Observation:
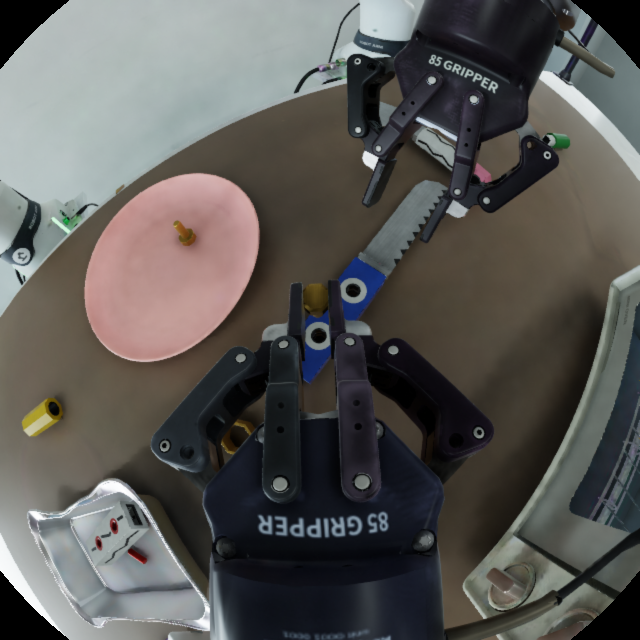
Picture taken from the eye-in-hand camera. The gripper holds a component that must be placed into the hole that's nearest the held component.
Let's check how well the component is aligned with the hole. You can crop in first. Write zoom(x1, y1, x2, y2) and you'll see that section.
zoom(280, 270, 380, 370)
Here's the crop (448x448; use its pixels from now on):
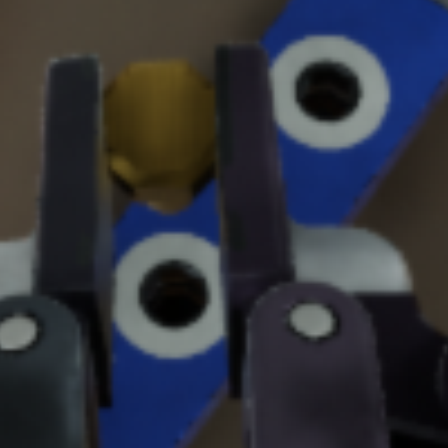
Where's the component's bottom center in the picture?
(170, 190)
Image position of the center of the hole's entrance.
(173, 294)
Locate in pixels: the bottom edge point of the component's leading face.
(170, 215)
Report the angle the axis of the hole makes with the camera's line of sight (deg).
12.1 degrees
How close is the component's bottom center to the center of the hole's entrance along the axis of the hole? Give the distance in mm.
Unclear when looking along the axis: roughly 23 to 44 mm. A look from the side would help.
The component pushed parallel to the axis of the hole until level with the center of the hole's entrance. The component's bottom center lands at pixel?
(176, 241)
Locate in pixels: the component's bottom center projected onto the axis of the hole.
(166, 251)
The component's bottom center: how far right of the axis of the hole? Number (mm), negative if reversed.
+1
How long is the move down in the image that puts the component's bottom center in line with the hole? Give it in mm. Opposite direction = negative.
+9
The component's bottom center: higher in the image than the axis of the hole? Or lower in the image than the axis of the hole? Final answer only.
higher
